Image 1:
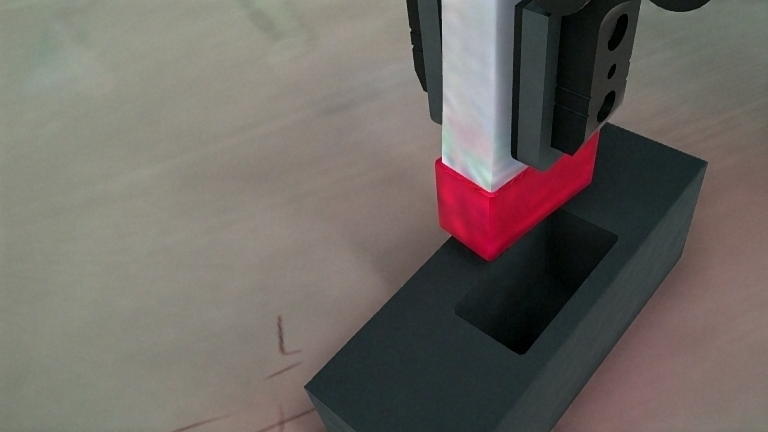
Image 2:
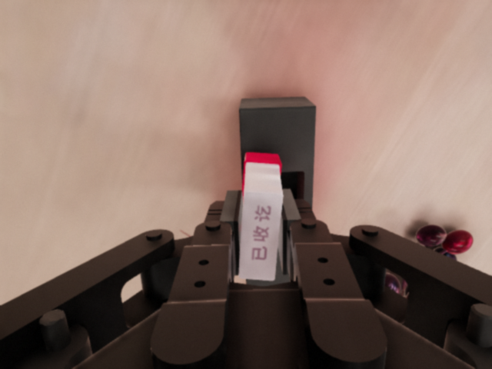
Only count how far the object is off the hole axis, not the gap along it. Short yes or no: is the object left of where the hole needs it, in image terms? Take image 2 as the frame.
Yes
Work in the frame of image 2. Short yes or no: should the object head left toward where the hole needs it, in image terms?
No
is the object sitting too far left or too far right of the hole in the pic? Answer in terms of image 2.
too far left
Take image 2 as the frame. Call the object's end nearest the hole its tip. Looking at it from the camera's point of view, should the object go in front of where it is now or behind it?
behind
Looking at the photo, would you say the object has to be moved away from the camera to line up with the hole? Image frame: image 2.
Yes
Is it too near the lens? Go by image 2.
Yes
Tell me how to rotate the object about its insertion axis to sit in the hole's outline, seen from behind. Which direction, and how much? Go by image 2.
Counterclockwise, 6 degrees
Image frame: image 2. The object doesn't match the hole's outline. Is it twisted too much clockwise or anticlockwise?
clockwise
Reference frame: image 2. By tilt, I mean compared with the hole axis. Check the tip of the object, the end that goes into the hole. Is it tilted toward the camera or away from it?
Away from it
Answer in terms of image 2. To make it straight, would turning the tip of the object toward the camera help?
Yes
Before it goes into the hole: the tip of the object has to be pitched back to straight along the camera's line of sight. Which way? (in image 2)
Toward the lens
